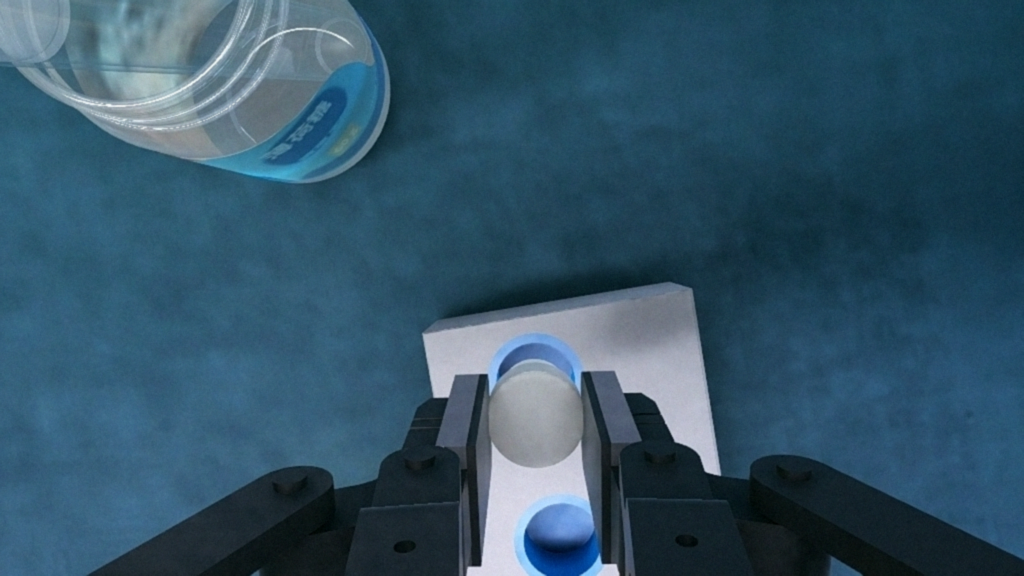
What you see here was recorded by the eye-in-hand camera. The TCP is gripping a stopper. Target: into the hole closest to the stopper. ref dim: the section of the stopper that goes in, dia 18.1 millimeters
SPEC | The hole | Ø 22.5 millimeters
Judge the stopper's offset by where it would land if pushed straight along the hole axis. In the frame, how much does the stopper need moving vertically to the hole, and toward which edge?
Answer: 3 mm, toward the bottom edge

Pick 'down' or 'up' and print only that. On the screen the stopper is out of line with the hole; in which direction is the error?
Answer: up
